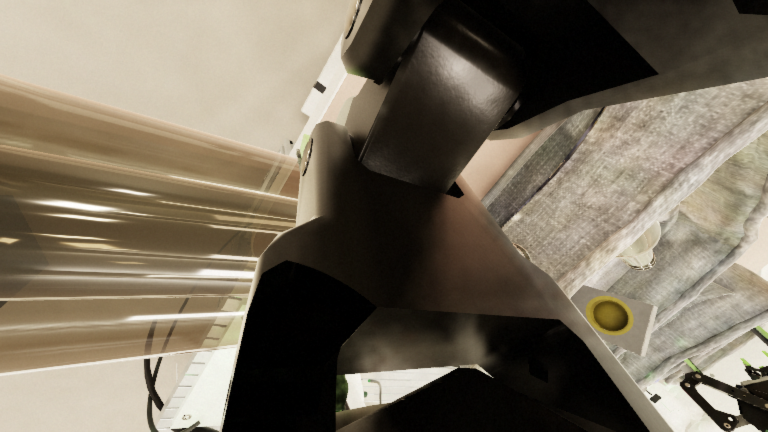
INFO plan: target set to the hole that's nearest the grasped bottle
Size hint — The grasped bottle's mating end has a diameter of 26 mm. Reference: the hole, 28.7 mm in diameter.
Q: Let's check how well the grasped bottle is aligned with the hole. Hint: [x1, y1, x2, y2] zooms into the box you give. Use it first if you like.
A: [450, 190, 690, 430]
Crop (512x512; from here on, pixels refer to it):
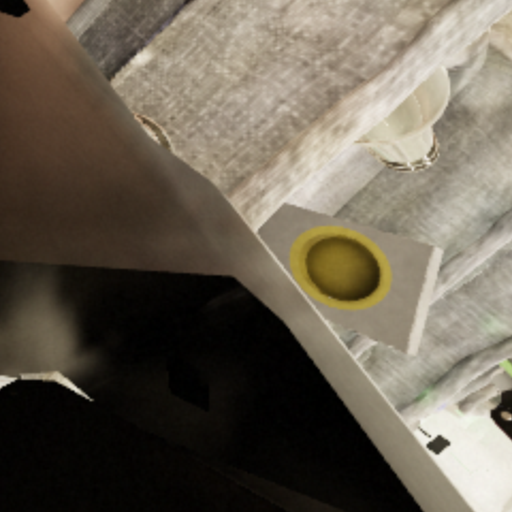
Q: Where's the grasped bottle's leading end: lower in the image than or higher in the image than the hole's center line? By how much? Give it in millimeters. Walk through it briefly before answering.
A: Leading end at [130, 160], hole at [337, 266]
Gap along the axis ≈ 183.9 mm
Pushed straight in, it lands at [343, 251]
Its miss has a component of 14.6 px up in the image
Scale that way ≈ 2.55 px/mm
Offset = 14.6 / 2.55 = 5.7 mm
Final answer: higher, 5.7 mm
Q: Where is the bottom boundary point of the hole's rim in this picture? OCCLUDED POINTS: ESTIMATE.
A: [352, 301]
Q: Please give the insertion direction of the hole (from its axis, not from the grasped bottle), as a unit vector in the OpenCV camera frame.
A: [0.78, 0.32, 0.53]
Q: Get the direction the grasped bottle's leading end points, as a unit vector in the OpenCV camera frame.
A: [0.81, 0.16, 0.56]
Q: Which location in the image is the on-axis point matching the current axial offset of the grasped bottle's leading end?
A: [119, 185]
